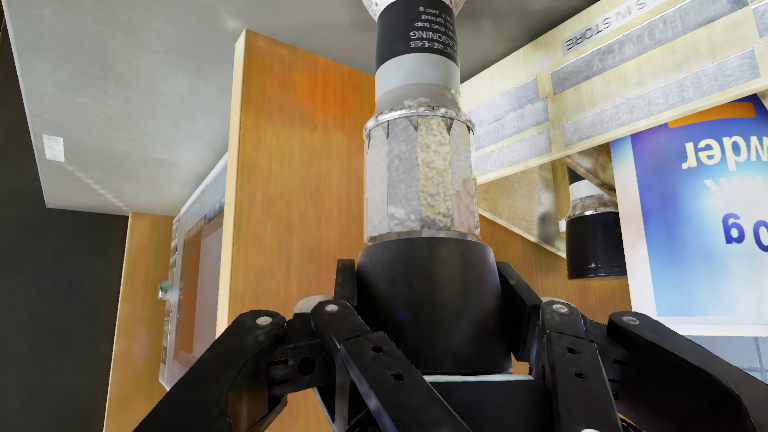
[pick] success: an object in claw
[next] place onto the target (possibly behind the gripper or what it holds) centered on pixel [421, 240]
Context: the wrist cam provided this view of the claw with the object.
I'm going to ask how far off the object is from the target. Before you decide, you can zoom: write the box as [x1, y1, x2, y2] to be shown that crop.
[300, 160, 560, 420]
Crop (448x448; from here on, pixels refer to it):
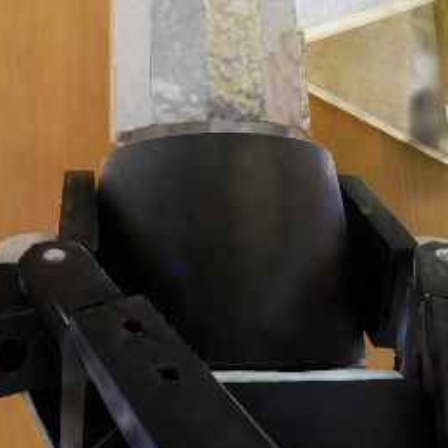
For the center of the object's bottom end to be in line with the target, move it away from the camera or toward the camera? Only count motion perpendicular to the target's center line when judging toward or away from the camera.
Away
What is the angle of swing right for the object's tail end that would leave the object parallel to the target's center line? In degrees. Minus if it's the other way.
0.4
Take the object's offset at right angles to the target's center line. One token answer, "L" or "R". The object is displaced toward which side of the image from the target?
R
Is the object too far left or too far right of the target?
right
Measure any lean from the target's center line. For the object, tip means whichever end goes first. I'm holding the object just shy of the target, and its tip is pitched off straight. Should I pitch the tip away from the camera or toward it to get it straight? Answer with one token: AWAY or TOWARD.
TOWARD
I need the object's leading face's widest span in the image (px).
230 px
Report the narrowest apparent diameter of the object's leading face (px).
49 px
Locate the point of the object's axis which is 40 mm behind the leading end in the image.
(221, 346)
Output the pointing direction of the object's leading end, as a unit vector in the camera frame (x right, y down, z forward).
[-0.01, -0.96, 0.29]
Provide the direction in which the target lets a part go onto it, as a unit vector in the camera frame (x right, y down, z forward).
[-0.02, -0.97, 0.23]
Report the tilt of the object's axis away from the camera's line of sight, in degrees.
77.9 degrees
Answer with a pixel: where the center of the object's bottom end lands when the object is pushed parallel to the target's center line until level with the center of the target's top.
(213, 126)
